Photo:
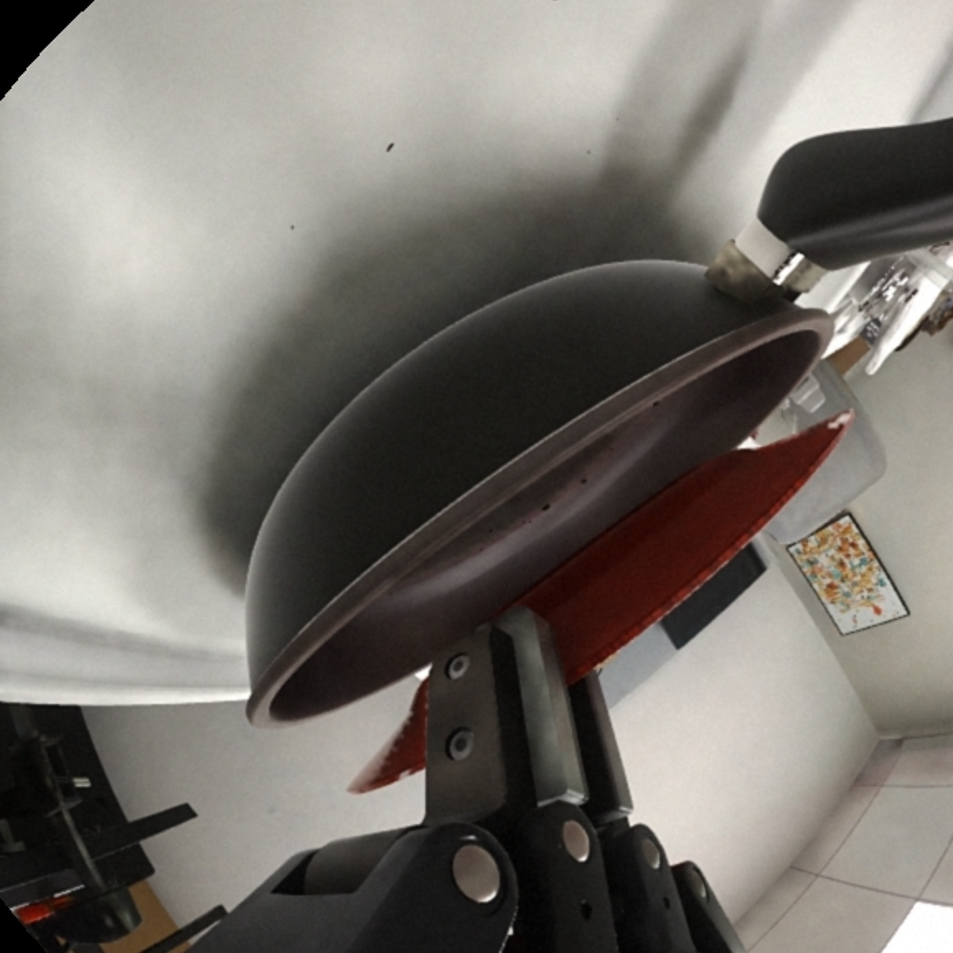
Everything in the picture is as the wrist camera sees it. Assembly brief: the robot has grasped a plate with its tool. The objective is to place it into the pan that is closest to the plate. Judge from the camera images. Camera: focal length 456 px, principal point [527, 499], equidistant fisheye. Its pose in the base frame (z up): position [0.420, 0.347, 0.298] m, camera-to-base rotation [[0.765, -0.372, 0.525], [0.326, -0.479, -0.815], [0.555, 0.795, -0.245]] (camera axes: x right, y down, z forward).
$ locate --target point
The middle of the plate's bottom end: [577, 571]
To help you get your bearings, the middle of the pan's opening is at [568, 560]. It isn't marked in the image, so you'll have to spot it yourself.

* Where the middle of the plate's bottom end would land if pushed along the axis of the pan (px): [567, 557]

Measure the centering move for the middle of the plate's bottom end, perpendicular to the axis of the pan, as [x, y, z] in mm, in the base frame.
[7.7, -13.0, 0.0]

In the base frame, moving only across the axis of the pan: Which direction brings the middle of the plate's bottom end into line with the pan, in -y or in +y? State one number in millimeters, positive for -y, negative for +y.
13.0

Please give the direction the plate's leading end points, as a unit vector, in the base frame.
[-0.03, -0.03, -1.00]
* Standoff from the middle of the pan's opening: 7.7 mm
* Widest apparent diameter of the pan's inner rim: 675 px
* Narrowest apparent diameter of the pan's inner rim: 97 px
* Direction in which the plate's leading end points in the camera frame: [-0.58, -0.77, 0.25]

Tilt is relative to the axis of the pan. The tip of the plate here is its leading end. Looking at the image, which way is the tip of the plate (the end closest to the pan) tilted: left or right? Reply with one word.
left

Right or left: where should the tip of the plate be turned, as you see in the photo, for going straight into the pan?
right

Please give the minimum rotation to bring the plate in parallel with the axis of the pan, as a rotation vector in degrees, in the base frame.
[2, -1, 0]
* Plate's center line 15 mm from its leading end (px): [597, 598]
